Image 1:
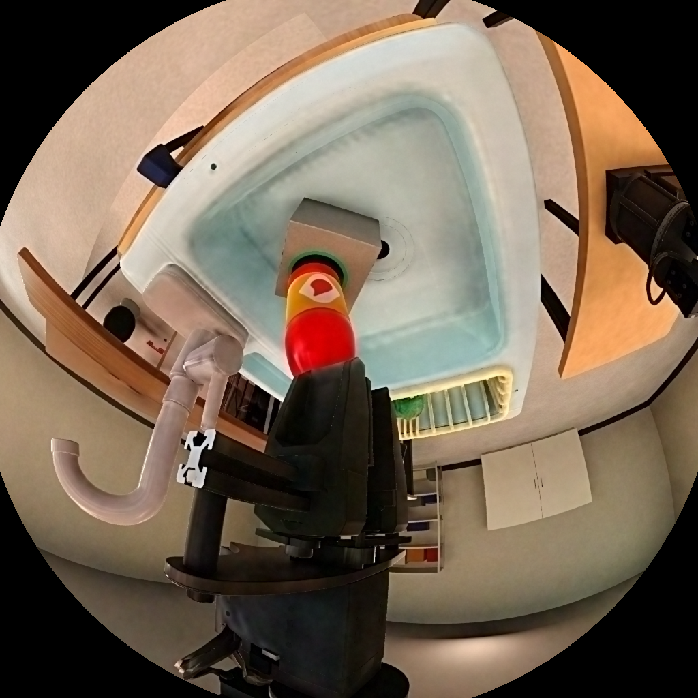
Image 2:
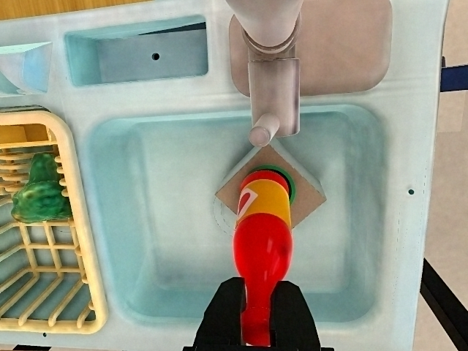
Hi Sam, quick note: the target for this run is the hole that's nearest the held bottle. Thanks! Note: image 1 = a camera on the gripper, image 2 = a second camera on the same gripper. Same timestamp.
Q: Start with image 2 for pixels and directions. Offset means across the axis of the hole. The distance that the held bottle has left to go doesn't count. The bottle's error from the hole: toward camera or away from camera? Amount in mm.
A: Toward camera, 3 mm.

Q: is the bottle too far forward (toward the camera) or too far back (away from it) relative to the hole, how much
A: too far forward, 3 mm

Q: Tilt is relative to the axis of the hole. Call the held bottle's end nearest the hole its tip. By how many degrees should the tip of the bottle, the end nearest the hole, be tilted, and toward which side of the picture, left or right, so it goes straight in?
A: 2° to the right

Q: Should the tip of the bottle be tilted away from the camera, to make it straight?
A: Yes

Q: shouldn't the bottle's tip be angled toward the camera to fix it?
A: no

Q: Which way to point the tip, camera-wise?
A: Away from the camera.

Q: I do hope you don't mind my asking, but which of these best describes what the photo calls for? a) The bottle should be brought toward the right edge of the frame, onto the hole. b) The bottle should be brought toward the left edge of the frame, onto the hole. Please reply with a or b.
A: a
